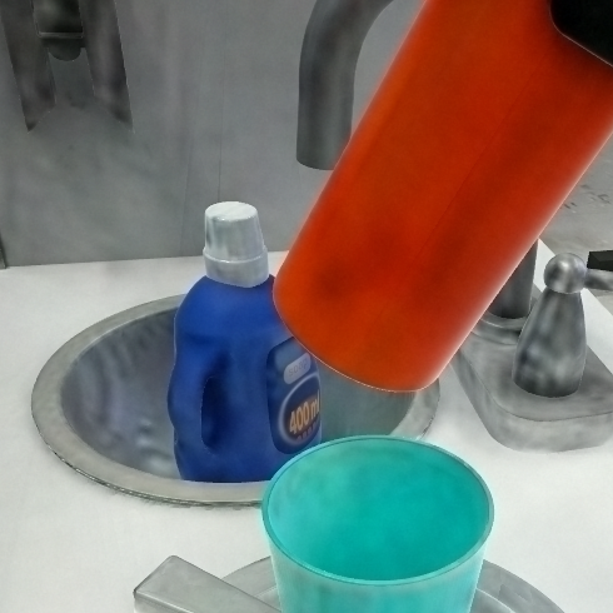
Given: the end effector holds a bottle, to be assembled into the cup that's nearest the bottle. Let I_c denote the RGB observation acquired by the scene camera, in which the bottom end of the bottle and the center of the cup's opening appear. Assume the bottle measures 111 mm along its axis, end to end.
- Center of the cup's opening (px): [379, 502]
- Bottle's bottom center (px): [357, 329]
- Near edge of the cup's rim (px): [379, 581]
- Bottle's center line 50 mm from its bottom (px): [498, 90]
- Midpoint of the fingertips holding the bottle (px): [583, 21]
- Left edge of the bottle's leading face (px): [270, 289]
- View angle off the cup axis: 50 degrees
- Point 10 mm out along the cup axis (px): [380, 464]
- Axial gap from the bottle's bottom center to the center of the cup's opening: 35.2 mm
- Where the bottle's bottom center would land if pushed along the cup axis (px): [356, 473]
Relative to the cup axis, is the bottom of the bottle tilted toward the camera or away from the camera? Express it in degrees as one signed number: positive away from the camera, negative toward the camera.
4
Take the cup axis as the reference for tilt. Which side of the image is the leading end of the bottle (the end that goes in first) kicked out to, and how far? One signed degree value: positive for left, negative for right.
26°
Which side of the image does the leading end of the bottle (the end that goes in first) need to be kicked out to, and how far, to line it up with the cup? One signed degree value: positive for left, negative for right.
-26°
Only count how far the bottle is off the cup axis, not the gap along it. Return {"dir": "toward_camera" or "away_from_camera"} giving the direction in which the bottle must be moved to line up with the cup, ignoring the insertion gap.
{"dir": "toward_camera"}
